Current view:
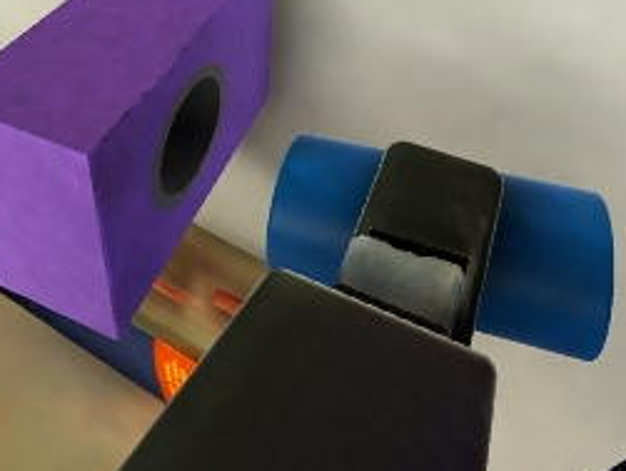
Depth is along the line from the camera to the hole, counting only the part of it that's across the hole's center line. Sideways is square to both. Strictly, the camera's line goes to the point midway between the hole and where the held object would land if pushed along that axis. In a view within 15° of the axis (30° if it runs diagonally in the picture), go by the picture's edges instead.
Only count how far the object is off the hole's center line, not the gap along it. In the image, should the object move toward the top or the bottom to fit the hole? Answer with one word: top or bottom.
top

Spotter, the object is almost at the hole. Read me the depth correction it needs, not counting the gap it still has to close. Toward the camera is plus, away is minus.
-19.5 mm

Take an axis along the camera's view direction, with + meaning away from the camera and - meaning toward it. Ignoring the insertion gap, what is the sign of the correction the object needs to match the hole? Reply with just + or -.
+

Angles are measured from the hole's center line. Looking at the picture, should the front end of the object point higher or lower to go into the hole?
higher
